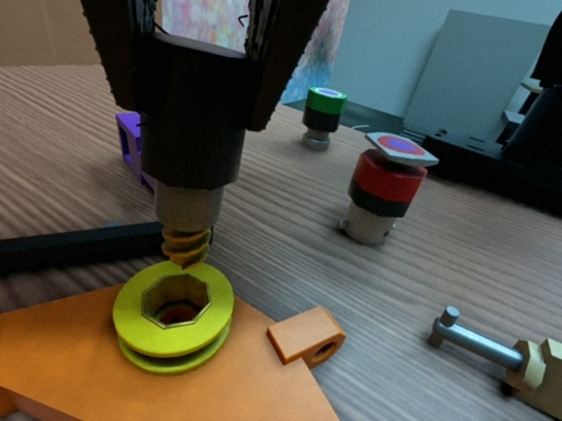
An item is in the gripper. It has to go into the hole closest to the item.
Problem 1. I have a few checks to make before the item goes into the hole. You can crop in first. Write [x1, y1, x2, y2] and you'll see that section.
[50, 60, 360, 370]
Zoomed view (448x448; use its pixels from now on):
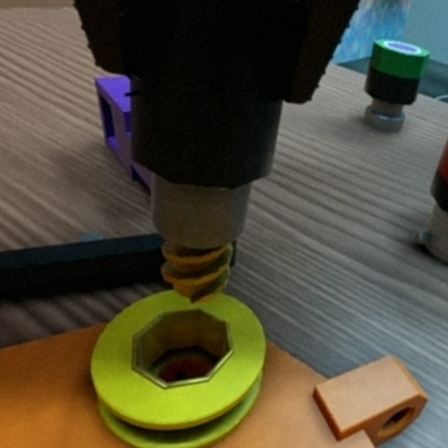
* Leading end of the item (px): (195, 285)
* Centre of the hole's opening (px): (183, 343)
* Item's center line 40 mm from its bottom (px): (211, 81)
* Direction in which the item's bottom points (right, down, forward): [-0.23, 0.83, 0.50]
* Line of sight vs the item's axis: 48°
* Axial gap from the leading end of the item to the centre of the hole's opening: 0.0145 m
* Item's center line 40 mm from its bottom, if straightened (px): (193, 82)
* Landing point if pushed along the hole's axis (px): (195, 334)
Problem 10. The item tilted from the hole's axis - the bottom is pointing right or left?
Left
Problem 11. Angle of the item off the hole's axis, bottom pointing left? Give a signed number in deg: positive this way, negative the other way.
+3
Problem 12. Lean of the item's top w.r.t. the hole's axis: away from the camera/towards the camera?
Away
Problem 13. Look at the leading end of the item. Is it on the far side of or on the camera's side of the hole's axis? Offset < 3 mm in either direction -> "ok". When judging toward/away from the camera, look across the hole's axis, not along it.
ok
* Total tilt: 4°
